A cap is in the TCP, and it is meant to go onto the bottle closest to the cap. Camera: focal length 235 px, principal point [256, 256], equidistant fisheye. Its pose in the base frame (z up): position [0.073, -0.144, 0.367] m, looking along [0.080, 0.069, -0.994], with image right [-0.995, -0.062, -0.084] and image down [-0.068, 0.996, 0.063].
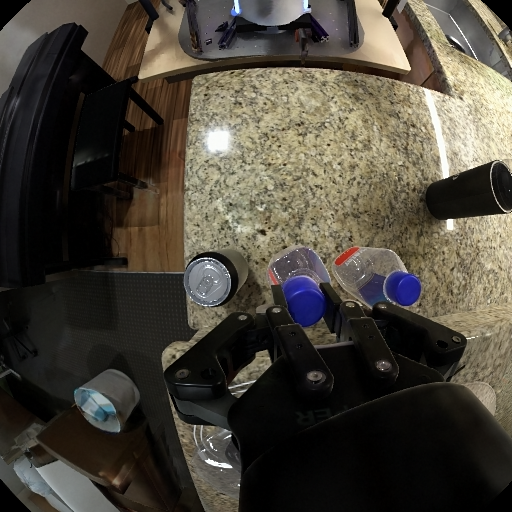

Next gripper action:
Tilt the cap's tail end 5° left and 11° up in the image, pivoting on its leading end. Shift the cap 7.4 mm right and 1.4 mm down in the image. Then push it straight on.
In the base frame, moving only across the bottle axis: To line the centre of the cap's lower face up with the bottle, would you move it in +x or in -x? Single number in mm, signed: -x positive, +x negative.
7.5
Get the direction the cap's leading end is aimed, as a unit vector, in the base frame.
[0.10, -0.19, -0.98]
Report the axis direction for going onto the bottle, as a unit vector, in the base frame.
[0.00, 0.00, -1.00]
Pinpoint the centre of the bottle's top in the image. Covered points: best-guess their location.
[305, 290]
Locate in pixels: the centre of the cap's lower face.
[299, 294]
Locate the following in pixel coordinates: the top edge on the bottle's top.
[306, 275]
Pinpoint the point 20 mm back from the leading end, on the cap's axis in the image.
[304, 307]
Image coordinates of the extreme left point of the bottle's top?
[290, 290]
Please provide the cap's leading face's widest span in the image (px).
42 px
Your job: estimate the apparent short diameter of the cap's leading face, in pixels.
37 px
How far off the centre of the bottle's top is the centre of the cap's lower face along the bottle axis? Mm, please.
Unclear from nearly end-on: probably 9 to 30 mm. A look from the side would settle it.
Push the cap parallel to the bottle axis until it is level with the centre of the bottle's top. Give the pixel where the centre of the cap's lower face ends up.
[296, 289]
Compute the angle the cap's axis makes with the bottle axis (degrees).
12°
